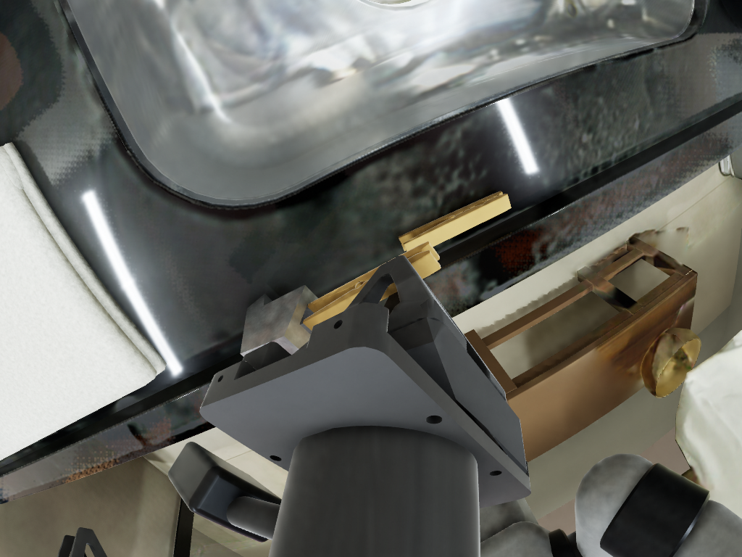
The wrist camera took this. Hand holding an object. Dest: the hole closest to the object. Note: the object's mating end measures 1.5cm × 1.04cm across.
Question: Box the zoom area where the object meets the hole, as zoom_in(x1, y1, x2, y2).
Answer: zoom_in(280, 270, 380, 370)
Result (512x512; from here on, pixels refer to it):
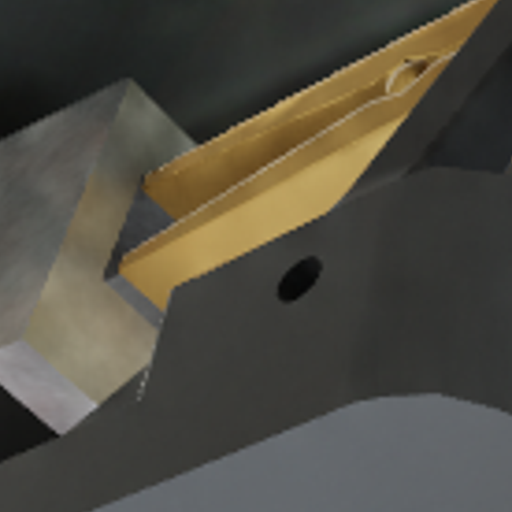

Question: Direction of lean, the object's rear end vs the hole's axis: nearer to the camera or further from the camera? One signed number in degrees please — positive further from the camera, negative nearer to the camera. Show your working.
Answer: If it were straight, the object would be seen about 50° from end-on
It's seen about 55° from end-on
Its rear end leans 55 - 50 = 5° further from the camera, so its leading end points nearer to the camera
So: +5

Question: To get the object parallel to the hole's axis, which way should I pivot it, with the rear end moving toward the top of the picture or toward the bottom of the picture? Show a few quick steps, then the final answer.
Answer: Leading end at [164, 251]
20 mm back along its center line: [304, 178]
If it were straight, that would be at [302, 193]
The difference has a component of 12.9 px toward the top of the picture
At about 9.71 px/mm, that's 12.9 / 9.71 = 1.3 mm
Its rear end leans asin(1.3 / 20) = 4° that way, so its leading end points toward the bottom of the picture
So: down

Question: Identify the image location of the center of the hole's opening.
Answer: [156, 257]

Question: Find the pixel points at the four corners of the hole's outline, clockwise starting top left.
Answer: [142, 174], [207, 237], [171, 343], [101, 278]

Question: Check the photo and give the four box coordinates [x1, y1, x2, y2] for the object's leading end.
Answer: [118, 175, 207, 330]

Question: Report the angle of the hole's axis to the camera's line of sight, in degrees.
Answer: 50

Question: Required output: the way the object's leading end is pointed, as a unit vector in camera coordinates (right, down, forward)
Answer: [-0.80, 0.43, 0.42]

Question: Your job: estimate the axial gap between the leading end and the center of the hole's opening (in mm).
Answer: 1.8

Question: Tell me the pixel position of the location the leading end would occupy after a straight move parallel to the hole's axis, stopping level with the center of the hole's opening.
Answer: [152, 256]
